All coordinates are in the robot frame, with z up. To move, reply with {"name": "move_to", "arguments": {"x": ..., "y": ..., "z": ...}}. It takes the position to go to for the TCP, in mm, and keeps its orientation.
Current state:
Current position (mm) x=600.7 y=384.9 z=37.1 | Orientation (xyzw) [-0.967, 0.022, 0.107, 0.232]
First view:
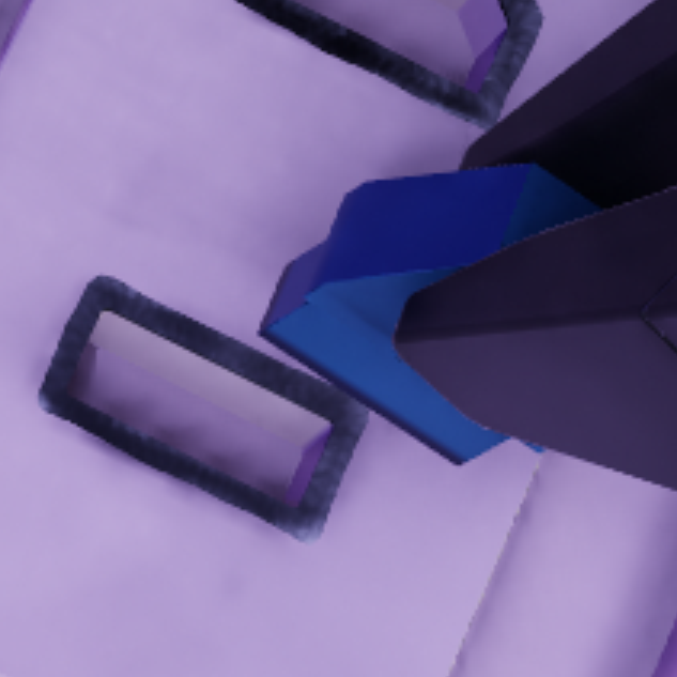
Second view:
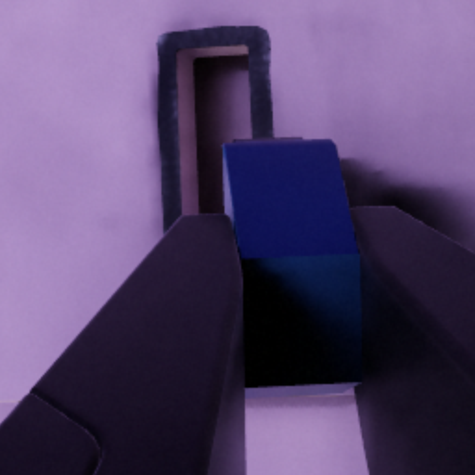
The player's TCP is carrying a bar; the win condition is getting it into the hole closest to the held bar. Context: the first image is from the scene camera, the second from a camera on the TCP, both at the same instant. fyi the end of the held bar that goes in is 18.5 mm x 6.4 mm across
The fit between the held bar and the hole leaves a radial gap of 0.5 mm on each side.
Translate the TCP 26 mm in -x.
{"name": "move_to", "arguments": {"x": 574.7, "y": 384.9, "z": 37.1}}
